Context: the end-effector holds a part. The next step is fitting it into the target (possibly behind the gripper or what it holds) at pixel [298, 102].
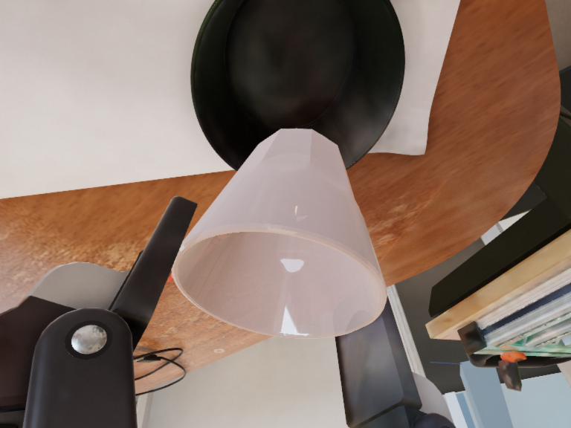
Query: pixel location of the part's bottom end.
(299, 165)
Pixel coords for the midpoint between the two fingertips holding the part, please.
(276, 253)
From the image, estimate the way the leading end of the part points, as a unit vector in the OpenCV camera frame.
[0.14, -0.73, 0.67]
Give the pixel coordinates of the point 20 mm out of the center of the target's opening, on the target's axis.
(305, 131)
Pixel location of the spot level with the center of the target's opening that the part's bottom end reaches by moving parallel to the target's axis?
(294, 139)
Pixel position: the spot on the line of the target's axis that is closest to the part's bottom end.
(304, 127)
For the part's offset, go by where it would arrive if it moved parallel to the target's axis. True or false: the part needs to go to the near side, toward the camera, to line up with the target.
True
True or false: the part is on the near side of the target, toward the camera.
False
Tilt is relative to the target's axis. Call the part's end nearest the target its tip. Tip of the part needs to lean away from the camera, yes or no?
No
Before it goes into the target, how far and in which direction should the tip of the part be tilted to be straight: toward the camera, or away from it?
3° toward the camera
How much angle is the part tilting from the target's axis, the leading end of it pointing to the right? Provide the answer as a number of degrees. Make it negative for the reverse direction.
+13
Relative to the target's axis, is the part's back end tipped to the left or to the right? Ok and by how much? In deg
Left, 13°
